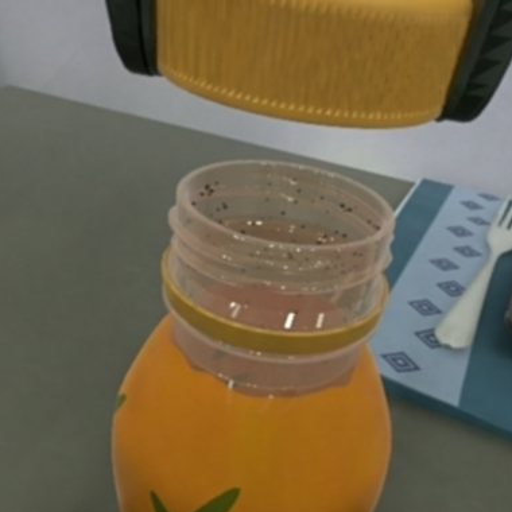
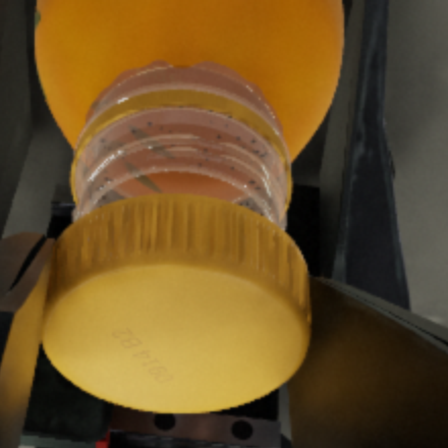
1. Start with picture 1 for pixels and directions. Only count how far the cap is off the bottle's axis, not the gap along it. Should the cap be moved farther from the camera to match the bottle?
No
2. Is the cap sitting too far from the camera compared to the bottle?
Yes
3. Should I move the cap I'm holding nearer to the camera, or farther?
I should move it nearer.
